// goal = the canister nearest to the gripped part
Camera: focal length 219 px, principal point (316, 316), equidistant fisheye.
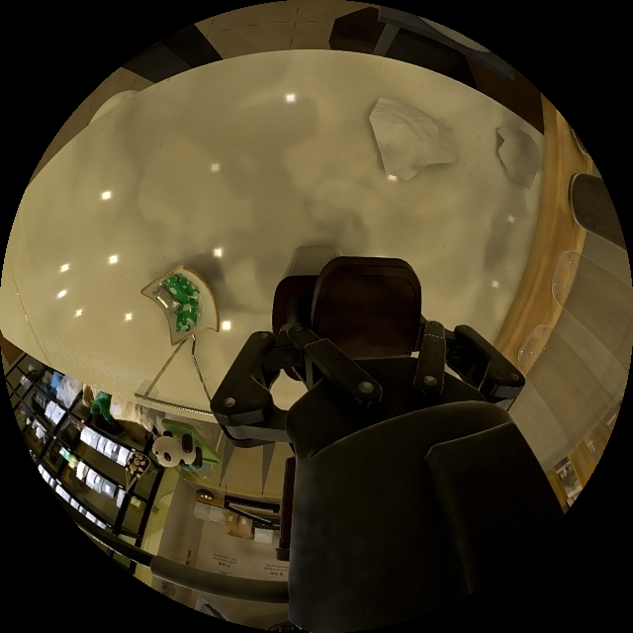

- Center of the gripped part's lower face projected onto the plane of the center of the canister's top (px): (361, 322)
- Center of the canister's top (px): (317, 336)
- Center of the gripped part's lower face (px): (364, 329)
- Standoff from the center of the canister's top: 8.9 mm
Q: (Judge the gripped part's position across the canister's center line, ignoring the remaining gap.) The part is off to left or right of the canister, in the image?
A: Right
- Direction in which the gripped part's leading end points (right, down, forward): [0.01, -0.49, 0.87]
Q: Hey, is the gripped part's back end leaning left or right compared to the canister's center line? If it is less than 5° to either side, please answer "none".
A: none
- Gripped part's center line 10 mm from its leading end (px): (366, 338)
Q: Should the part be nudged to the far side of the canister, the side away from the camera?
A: Yes
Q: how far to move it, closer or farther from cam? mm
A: farther, 5.6 mm
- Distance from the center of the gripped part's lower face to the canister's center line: 32.6 mm
